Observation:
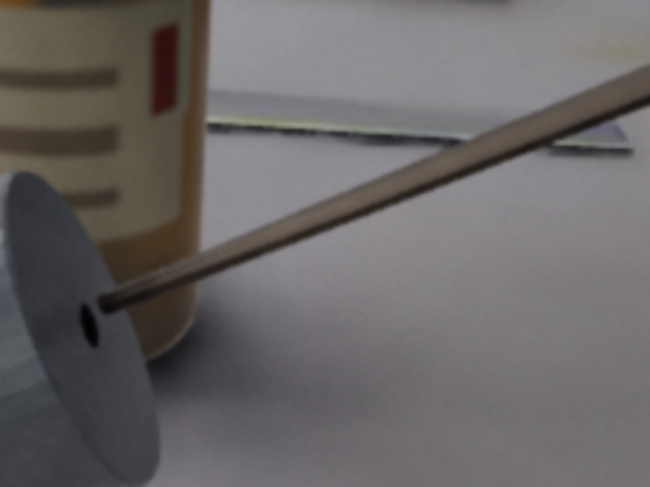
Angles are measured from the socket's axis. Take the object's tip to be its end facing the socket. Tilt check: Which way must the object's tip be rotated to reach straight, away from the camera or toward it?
The tip must be rotated 9° toward the camera.
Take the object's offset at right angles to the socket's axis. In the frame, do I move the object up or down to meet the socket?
down
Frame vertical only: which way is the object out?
Toward the top
